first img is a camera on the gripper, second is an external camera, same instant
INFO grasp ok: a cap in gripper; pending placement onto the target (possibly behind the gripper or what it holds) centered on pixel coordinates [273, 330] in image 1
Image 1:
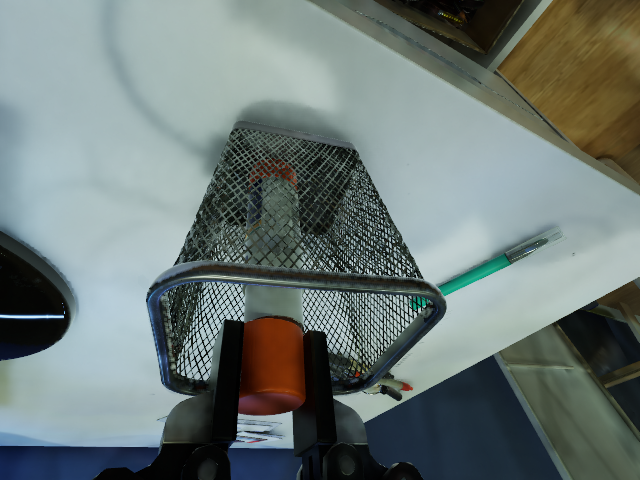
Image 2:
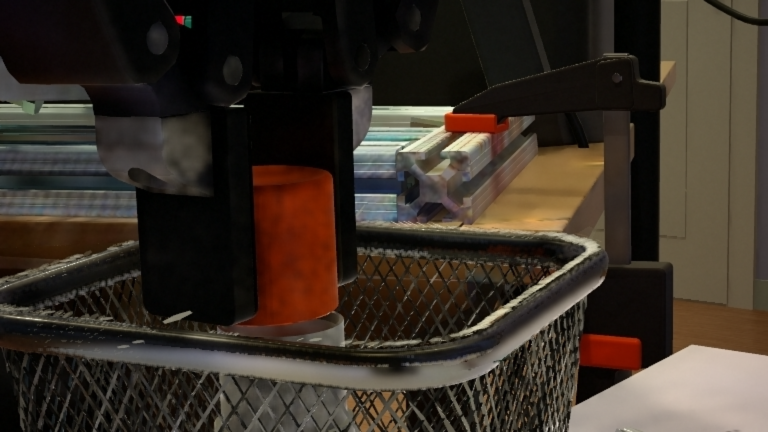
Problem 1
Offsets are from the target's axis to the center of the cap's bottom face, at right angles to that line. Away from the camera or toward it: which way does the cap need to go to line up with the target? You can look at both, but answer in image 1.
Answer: away
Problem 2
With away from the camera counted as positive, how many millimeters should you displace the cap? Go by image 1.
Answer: 2 mm
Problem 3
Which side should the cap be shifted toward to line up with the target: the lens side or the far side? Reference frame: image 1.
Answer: the far side
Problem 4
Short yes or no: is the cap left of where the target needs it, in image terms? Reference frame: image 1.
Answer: Yes
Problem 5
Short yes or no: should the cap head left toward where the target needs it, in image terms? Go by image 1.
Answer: No
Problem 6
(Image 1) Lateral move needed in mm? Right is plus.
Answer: 2 mm
